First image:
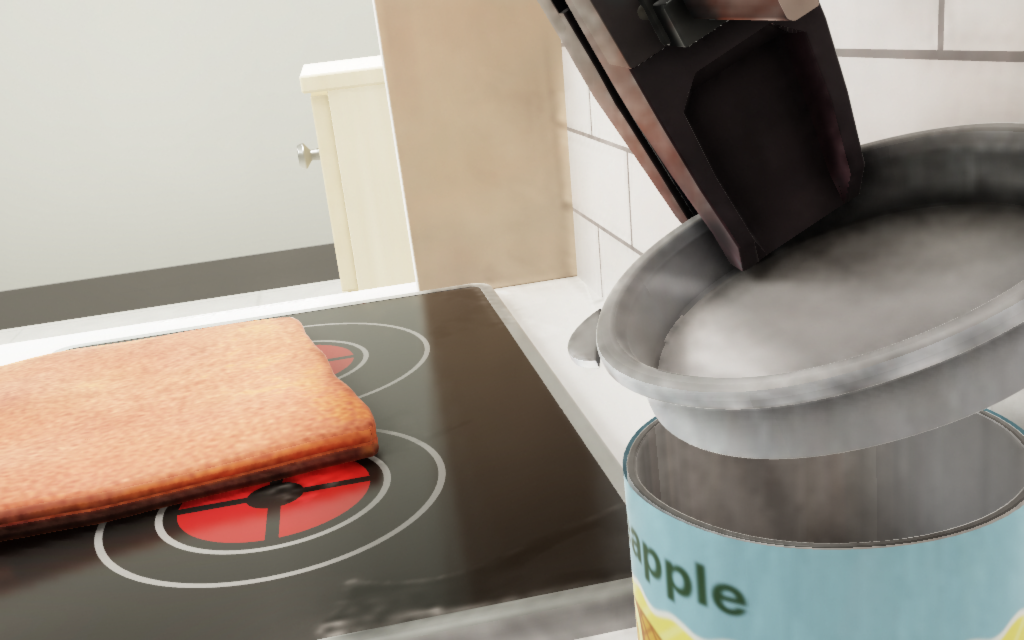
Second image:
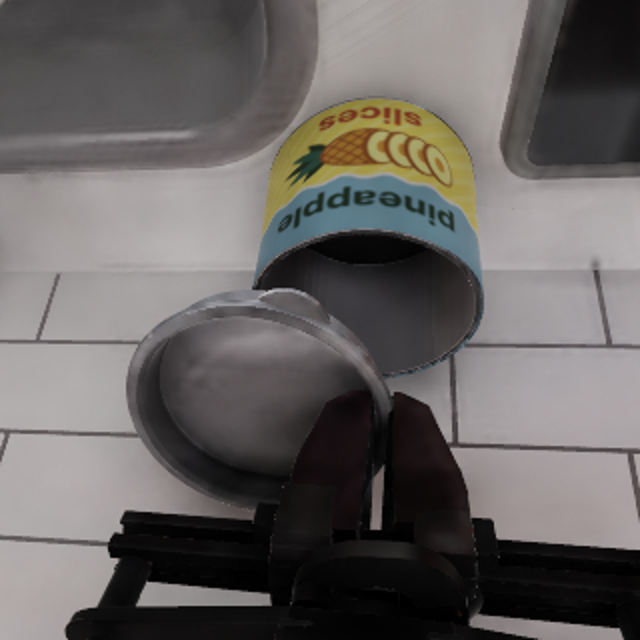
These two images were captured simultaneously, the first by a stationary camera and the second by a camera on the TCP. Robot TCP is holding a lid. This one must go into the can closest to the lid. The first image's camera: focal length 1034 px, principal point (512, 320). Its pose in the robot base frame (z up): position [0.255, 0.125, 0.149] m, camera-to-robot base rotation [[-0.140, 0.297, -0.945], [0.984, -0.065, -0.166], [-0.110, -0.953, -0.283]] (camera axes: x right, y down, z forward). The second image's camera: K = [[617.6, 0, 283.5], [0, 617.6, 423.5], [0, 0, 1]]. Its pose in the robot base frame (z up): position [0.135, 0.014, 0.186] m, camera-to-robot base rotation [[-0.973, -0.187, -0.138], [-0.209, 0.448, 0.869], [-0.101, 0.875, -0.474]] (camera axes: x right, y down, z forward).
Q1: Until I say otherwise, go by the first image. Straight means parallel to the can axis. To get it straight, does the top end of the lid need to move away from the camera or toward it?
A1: Away
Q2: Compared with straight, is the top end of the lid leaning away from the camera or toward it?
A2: Toward
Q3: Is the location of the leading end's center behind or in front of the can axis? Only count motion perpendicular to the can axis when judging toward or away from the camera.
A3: In front
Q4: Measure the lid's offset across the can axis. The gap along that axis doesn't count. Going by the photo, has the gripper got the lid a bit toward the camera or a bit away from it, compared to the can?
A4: A bit toward the camera, 23.3 mm.
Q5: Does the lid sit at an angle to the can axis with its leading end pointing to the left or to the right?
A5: Right
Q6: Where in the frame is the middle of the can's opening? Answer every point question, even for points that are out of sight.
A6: (822, 450)
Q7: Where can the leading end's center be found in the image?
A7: (860, 320)
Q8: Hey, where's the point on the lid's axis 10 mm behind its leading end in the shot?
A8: (837, 255)
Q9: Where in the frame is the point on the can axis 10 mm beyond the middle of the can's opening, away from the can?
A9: (820, 393)
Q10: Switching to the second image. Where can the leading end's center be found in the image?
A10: (265, 393)
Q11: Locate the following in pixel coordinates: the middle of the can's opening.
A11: (362, 315)
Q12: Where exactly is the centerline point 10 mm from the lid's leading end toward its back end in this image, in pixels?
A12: (257, 419)
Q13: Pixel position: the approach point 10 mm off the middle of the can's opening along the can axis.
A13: (361, 345)
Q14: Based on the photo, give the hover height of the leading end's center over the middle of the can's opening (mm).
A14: 29.4 mm
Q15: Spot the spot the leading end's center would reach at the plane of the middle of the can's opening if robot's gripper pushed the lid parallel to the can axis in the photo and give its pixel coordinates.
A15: (277, 302)
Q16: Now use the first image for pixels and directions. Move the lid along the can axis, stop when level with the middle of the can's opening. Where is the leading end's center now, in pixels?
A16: (864, 521)
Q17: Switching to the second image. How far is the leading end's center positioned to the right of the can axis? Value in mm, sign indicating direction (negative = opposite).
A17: -23.9
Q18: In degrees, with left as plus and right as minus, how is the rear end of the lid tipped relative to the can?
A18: +4.6°
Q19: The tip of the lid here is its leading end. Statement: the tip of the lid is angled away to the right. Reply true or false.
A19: true
